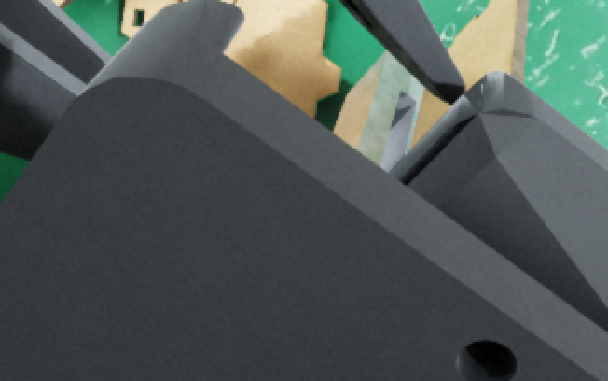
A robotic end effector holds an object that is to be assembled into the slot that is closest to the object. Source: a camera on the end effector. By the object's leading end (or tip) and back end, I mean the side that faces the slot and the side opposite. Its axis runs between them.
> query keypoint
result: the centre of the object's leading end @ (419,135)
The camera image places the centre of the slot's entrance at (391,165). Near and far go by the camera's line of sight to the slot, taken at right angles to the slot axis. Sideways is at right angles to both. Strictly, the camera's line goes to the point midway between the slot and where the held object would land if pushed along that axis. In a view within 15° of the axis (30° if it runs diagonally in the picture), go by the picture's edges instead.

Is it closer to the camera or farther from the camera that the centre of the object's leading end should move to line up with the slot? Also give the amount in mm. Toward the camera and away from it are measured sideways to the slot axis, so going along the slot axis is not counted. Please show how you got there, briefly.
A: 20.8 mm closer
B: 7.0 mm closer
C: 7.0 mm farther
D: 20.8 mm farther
Leading end at (419,135), slot at (391,165)
Gap along the axis ≈ 5.6 mm
Pushed straight in, it lands at (402,153)
Its miss has a component of 16.3 px farther from the camera
Scale that way ≈ 2.34 px/mm
Offset = 16.3 / 2.34 = 7.0 mm
=> B
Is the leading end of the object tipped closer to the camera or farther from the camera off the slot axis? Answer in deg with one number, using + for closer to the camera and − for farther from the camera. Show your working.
If it were straight, the object would be seen about 64° from end-on
It's seen about 60° from end-on
Its back end leans 64 - 60 = 4° closer to the camera, so its leading end points farther from the camera
=> -4
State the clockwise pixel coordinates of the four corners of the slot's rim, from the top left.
(400,89), (416,101), (378,265), (357,250)
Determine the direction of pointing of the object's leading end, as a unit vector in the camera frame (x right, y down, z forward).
[-0.61, 0.64, 0.48]
